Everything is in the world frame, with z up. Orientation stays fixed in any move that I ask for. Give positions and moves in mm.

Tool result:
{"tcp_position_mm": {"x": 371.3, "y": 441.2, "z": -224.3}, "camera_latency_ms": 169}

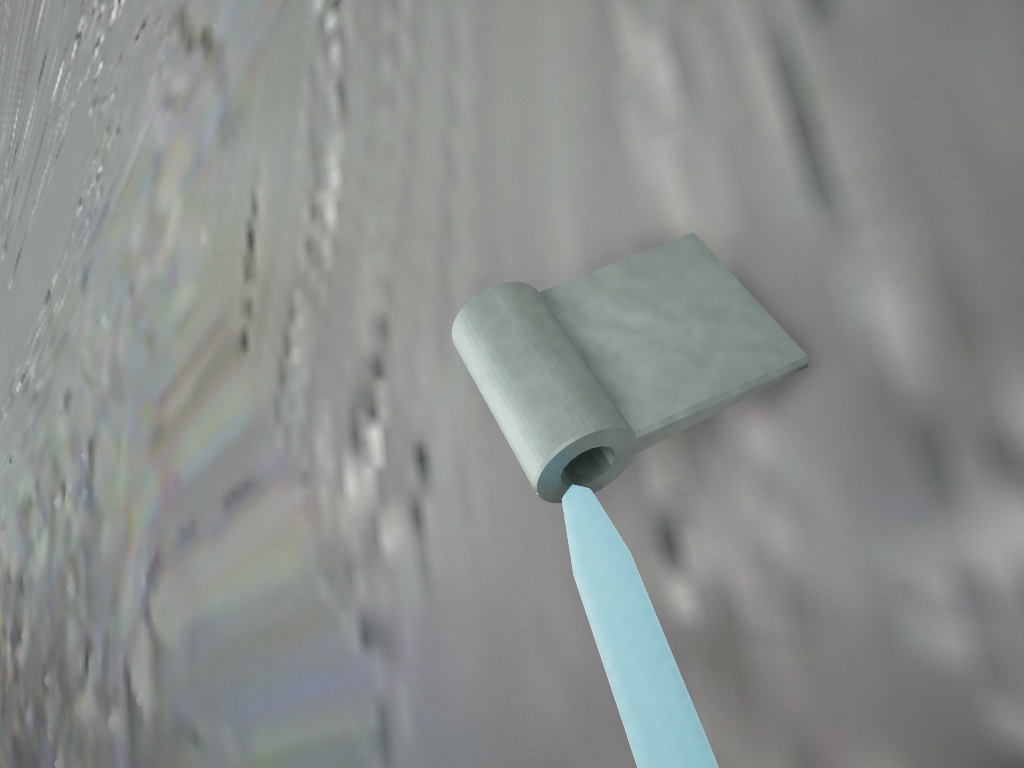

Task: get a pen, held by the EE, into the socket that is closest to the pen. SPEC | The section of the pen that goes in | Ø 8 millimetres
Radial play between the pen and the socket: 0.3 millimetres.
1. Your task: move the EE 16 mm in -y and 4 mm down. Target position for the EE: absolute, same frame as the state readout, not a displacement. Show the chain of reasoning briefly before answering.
Now at {"x": 371.3, "y": 441.2, "z": -224.3}
Move by {"x": 0.0, "y": -16.0, "z": -4.0}
x: 371.3 + 0.0 = 371.3
y: 441.2 - 16.0 = 425.2
z: -224.3 - 4.0 = -228.3
Final answer: {"x": 371.3, "y": 425.2, "z": -228.3}
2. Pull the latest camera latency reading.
169 ms
